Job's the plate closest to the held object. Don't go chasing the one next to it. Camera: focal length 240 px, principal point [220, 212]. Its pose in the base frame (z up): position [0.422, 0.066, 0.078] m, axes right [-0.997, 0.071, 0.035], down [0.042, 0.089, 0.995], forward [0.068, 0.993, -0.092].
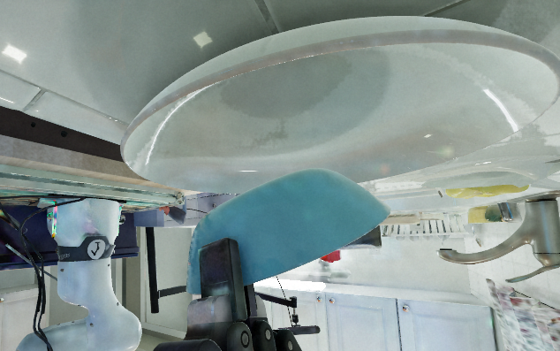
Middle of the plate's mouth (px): [291, 166]
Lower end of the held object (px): [254, 191]
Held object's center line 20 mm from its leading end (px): [265, 215]
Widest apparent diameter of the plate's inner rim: 431 px
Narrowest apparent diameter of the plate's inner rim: 130 px
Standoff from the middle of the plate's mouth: 13.8 mm
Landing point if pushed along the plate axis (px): [253, 173]
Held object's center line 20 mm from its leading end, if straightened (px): [255, 217]
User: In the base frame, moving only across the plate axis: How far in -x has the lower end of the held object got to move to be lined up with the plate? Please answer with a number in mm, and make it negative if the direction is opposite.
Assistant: 25.6
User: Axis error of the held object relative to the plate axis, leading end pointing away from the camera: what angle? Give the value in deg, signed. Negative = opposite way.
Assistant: -6
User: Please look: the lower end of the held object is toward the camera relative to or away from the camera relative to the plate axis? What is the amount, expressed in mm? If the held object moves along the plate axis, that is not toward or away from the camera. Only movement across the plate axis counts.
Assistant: Hard to tell from this view: somewhere between 3.0 mm away and 14.0 mm away. A closer look or another angle would help.
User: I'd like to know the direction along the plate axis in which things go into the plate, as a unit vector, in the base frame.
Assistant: [0.00, 0.00, -1.00]
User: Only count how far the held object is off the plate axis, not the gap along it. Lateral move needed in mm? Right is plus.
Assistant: 27.3 mm
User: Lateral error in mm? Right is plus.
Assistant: -27.3 mm
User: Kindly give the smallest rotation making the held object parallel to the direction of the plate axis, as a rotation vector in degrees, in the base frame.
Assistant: [3, 21, 0]
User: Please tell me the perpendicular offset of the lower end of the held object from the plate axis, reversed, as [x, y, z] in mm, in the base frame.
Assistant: [-25.6, -13.1, 0.0]
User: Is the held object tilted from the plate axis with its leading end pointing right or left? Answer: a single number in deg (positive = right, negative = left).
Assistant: -21
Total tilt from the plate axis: 22°
